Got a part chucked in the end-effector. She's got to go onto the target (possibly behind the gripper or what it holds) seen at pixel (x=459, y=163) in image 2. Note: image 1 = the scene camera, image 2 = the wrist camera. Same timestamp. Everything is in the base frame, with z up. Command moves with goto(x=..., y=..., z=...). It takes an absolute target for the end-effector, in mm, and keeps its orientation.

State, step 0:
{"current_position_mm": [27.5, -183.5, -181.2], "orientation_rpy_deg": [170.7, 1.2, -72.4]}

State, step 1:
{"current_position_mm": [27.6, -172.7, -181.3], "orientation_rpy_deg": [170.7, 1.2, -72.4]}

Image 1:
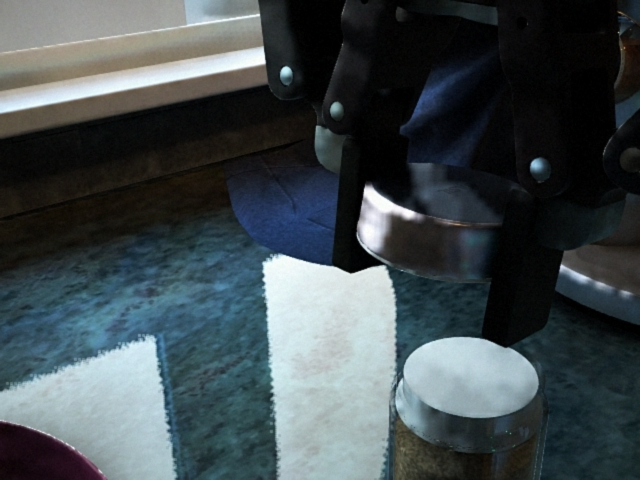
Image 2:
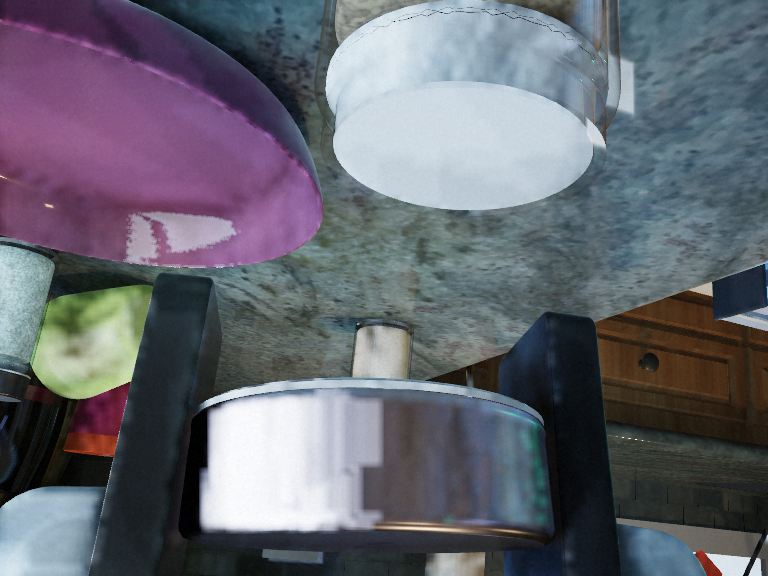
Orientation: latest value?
[170.7, 1.2, -72.4]
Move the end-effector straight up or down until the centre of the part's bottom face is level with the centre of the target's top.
goto(x=27.6, y=-172.7, z=-219.0)
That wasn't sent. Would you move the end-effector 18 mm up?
goto(x=27.6, y=-172.7, z=-163.3)
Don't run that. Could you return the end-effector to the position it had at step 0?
goto(x=27.5, y=-183.5, z=-181.2)
